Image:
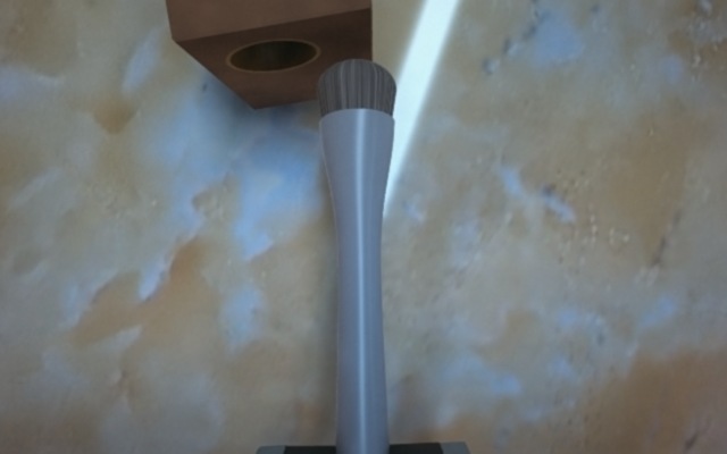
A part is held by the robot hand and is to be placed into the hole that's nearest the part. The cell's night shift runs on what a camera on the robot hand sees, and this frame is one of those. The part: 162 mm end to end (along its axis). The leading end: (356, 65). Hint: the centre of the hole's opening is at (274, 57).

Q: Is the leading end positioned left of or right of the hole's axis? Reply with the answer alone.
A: right
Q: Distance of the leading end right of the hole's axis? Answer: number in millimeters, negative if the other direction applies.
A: 17.4
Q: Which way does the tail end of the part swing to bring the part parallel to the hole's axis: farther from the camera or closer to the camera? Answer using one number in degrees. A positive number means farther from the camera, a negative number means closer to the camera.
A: 11
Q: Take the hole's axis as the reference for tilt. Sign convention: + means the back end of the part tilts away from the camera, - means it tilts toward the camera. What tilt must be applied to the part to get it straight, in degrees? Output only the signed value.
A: +11
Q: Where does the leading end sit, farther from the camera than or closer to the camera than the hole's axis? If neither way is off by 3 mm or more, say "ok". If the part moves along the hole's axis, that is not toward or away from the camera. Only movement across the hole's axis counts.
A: closer
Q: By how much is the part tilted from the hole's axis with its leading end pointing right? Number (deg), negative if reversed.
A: 9
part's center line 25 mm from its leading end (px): (358, 177)
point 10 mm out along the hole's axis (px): (281, 102)
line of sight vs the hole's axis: 69 degrees
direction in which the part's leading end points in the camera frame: [-0.02, -0.99, 0.16]
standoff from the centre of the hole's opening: 5.5 mm
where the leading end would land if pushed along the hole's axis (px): (352, 39)
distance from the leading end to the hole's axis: 17.8 mm
